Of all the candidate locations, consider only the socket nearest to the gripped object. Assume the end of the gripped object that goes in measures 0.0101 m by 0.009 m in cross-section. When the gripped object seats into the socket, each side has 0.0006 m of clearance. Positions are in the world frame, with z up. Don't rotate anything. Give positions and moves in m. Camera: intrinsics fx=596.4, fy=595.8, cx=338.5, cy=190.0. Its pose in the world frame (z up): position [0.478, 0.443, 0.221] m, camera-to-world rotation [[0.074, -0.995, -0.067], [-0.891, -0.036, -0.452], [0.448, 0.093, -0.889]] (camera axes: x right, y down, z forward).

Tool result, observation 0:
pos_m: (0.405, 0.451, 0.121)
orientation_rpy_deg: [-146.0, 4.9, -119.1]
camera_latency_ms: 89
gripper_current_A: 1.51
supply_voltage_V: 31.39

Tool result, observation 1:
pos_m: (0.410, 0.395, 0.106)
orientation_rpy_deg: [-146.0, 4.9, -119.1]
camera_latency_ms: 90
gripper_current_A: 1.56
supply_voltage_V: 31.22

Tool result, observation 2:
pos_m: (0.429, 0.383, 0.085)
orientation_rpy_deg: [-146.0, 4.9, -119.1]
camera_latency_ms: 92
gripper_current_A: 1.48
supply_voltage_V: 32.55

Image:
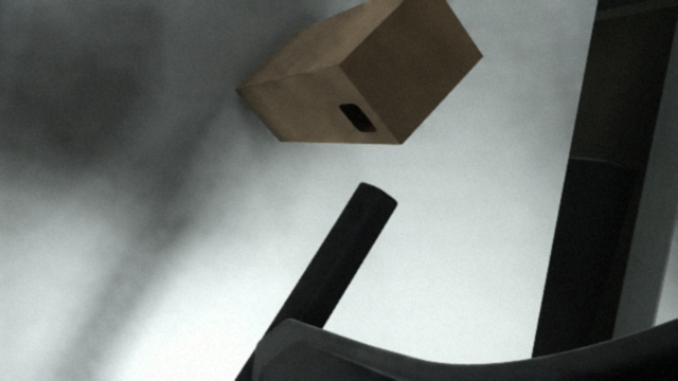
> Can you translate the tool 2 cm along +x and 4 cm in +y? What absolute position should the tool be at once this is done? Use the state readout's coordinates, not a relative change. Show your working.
Now at (0.429, 0.383, 0.085)
Move by (0.020, 0.040, 0.000)
x: 0.429 + 0.020 = 0.449
y: 0.383 + 0.040 = 0.423
z: 0.085 + 0.000 = 0.085
=> (0.449, 0.423, 0.085)
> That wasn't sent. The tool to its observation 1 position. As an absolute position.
(0.410, 0.395, 0.106)
